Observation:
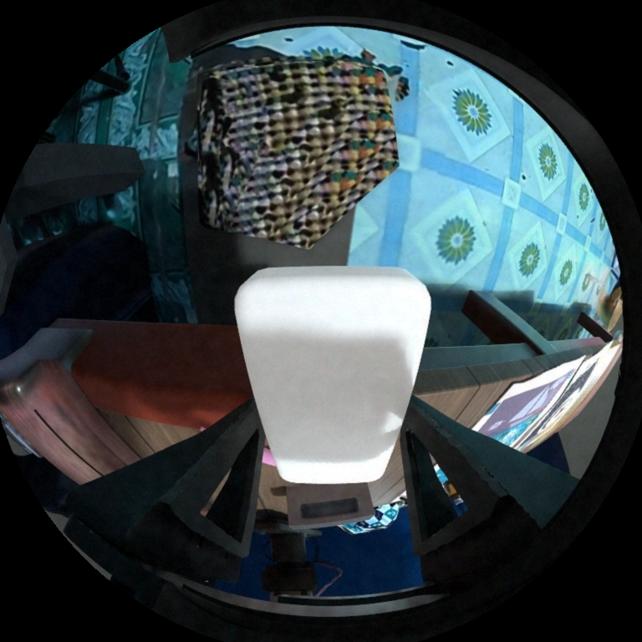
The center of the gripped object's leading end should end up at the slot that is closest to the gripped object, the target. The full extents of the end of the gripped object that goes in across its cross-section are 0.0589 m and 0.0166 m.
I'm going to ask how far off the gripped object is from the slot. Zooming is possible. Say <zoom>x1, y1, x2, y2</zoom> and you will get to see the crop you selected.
<zoom>160, 200, 560, 600</zoom>
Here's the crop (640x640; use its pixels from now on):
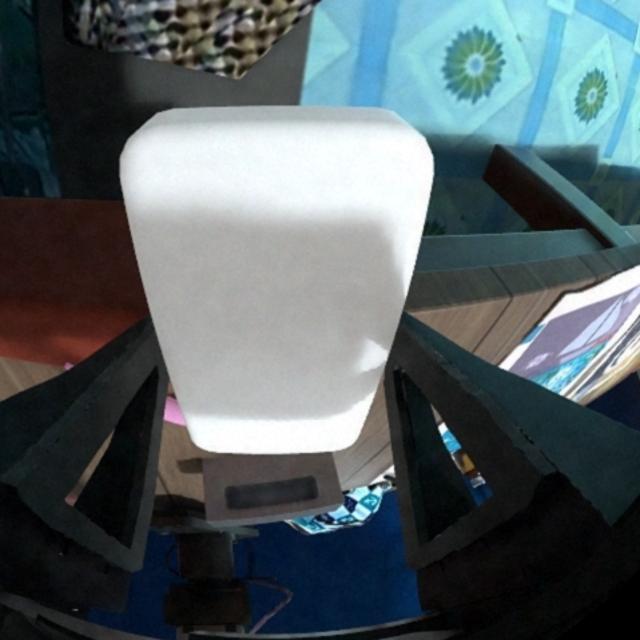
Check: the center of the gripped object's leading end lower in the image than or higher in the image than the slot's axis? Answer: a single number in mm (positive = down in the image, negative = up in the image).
1
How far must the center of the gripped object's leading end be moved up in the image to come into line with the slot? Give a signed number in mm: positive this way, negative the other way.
1
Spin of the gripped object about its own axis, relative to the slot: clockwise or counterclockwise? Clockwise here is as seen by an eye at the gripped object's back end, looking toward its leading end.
clockwise
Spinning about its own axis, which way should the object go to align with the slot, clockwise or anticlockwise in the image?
It should go anticlockwise.
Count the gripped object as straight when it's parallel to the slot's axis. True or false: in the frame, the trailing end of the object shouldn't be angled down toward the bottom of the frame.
False
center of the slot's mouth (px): (271, 493)
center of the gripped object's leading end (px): (274, 437)
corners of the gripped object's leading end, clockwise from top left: (209, 418), (338, 417), (343, 451), (205, 453)
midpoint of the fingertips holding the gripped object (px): (276, 335)
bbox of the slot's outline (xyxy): [223, 475, 319, 510]
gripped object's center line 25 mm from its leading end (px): (275, 405)
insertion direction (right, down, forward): [0.02, 0.84, 0.54]
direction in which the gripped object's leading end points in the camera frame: [0.02, 0.89, 0.45]
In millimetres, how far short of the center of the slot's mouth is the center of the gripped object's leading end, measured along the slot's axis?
Can't tell exactly from nearly end-on: about 107 to 134 mm. A look from the side would help.
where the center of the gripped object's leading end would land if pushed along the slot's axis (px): (271, 494)
